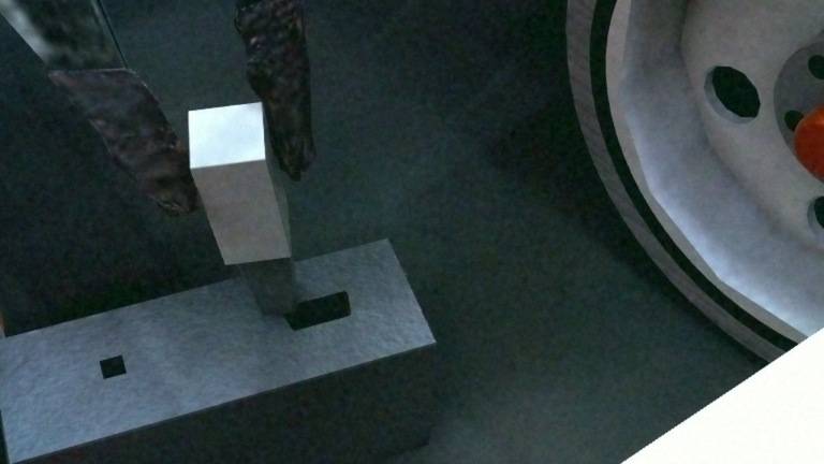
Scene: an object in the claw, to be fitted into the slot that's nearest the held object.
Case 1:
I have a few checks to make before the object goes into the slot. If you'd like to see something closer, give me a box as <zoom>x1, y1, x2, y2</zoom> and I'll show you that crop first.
<zoom>140, 174, 430, 464</zoom>
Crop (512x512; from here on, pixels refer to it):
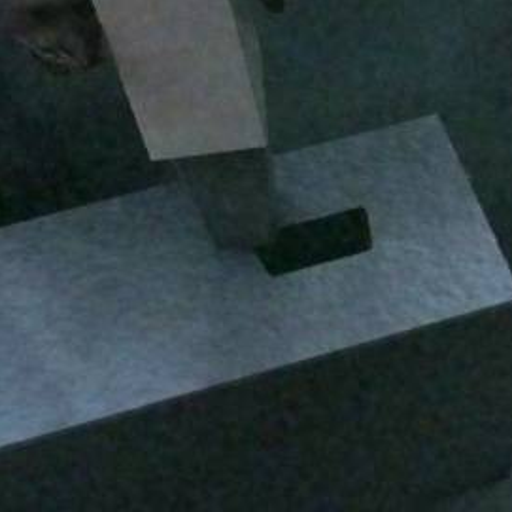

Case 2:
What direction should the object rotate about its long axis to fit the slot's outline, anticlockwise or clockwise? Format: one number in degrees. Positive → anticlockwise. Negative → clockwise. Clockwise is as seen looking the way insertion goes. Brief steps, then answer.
Across its leading end, its midline runs from (211, 241) to (282, 232)
Matched to the slot, that would run from (213, 248) to (280, 224)
So it's rolled about 13° clockwise
Answer: 13

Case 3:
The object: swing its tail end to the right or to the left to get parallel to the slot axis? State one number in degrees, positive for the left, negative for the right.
-5

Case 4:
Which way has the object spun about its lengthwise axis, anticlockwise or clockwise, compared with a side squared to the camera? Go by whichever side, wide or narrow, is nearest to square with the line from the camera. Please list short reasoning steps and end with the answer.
Across its leading end, its midline runs from (211, 241) to (282, 232)
Square to the camera, that would run from (212, 247) to (280, 225)
So it's rolled about 11° clockwise
Answer: clockwise

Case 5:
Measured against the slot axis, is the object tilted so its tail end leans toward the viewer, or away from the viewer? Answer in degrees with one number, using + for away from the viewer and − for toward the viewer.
-10

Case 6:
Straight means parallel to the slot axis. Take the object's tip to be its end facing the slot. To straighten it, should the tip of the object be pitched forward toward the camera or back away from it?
The tip should be pitched forward toward the camera.
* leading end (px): (246, 236)
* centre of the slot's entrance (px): (314, 242)
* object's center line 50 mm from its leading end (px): (180, 19)
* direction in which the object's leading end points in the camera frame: [0.04, 0.50, 0.87]
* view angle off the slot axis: 36°
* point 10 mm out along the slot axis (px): (312, 192)
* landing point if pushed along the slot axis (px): (247, 246)
